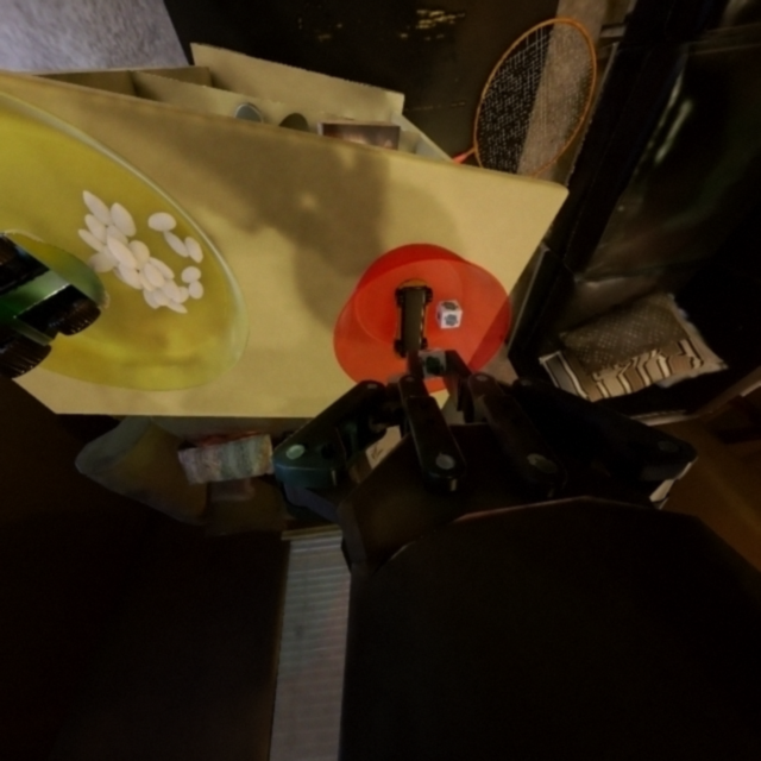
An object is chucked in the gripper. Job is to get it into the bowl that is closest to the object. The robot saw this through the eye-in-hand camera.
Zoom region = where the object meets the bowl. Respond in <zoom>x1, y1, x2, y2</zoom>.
<zoom>250, 160, 590, 500</zoom>
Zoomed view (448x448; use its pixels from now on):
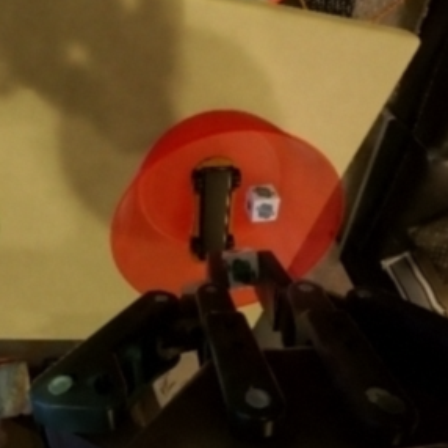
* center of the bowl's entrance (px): (226, 241)
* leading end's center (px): (234, 265)
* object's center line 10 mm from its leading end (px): (238, 269)
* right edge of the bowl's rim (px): (341, 205)
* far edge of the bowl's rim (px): (245, 304)
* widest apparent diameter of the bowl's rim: 234 px
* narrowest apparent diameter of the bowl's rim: 170 px
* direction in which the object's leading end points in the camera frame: [-0.01, -0.23, 0.97]
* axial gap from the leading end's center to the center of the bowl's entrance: 17.3 mm
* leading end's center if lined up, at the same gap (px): (233, 265)
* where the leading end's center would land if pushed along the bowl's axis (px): (227, 241)

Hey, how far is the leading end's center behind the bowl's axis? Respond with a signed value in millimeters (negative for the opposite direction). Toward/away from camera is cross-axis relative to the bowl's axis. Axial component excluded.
0.3

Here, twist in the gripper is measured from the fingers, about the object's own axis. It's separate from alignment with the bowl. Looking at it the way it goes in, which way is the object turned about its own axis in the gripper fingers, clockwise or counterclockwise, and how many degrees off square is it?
9° counterclockwise

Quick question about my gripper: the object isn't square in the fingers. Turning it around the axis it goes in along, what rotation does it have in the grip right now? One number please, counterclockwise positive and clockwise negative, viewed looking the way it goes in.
9°

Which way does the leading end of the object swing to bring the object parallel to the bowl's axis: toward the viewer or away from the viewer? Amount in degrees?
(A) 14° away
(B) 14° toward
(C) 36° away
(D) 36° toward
D

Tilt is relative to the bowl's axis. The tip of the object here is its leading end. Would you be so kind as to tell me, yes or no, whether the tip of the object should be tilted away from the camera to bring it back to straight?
No
